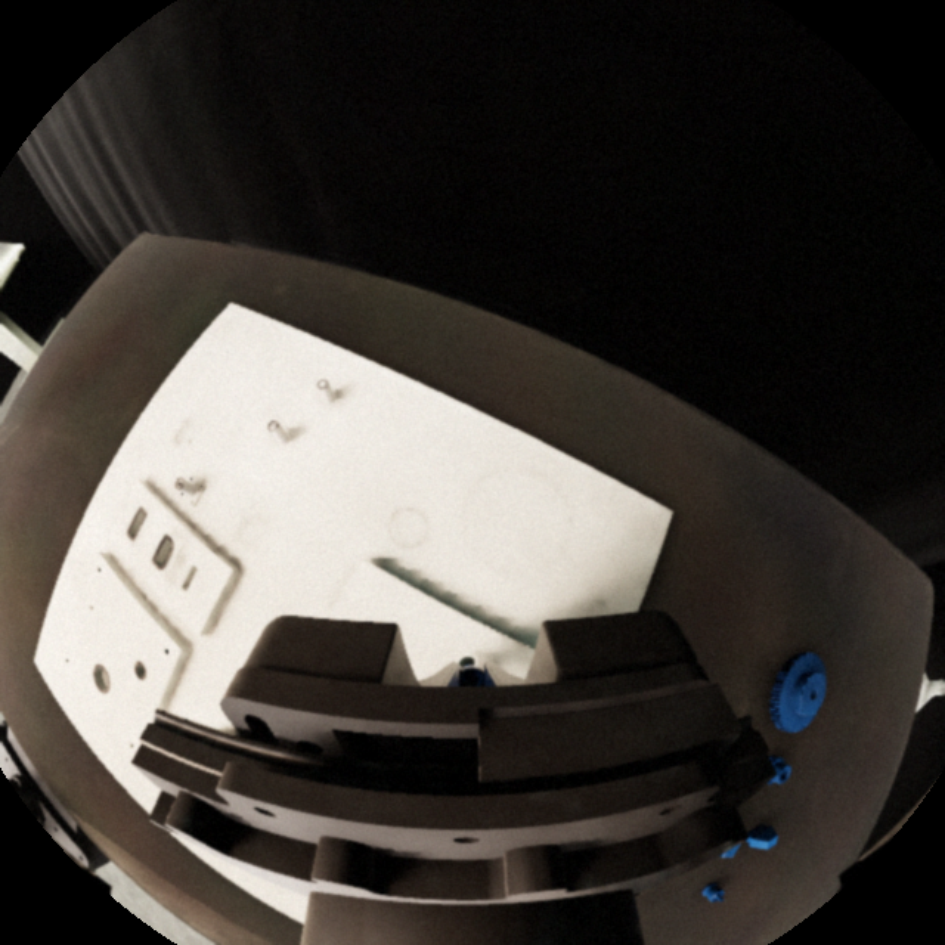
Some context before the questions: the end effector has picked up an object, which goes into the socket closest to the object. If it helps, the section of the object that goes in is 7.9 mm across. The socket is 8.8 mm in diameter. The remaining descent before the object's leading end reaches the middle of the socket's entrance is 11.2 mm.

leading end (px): (469, 671)
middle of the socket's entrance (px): (467, 665)
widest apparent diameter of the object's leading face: 17 px
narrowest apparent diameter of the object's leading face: 16 px
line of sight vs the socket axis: 9°
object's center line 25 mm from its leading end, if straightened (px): (472, 681)
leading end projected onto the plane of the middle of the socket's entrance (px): (468, 668)
